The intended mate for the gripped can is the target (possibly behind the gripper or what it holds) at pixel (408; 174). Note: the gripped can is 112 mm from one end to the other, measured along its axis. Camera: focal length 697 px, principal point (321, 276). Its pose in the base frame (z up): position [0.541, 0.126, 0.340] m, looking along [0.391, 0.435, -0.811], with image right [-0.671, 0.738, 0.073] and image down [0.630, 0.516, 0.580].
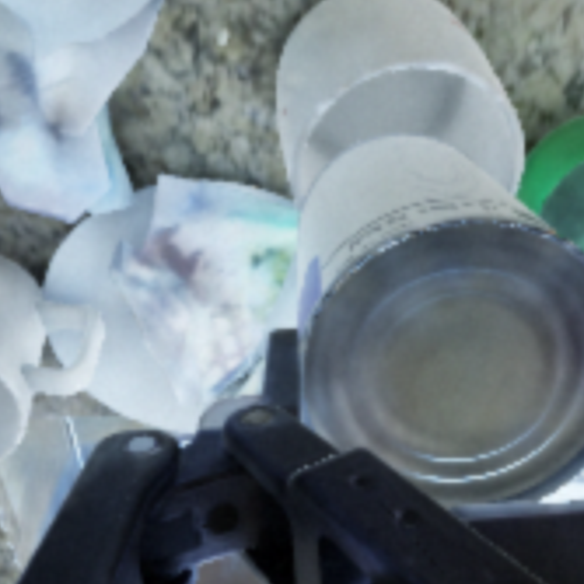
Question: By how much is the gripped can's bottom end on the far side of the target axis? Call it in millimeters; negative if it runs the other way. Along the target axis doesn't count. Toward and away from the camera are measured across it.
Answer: +13
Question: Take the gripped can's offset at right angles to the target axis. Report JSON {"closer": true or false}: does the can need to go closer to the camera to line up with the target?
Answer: {"closer": true}
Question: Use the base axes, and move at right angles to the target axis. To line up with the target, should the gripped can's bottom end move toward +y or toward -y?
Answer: -y
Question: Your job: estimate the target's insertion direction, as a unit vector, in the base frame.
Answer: [0.00, 0.00, -1.00]
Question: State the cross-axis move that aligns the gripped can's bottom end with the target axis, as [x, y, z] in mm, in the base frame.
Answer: [-15.4, -6.6, 0.0]
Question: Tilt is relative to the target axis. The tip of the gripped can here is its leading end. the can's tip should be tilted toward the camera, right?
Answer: yes
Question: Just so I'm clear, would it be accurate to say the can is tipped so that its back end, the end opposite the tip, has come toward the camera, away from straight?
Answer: Yes
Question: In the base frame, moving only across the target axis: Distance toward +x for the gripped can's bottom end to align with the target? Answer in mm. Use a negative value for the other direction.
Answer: -15
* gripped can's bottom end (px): (398, 235)
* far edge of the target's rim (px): (435, 258)
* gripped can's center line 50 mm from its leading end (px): (420, 283)
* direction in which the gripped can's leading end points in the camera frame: [-0.03, -0.35, 0.94]
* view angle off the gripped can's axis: 19 deg
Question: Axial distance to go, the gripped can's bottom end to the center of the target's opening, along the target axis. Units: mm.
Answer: Hard to tell at this size: roughly 0 to 27 mm. A closer look would help.
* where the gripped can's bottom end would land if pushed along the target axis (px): (391, 211)
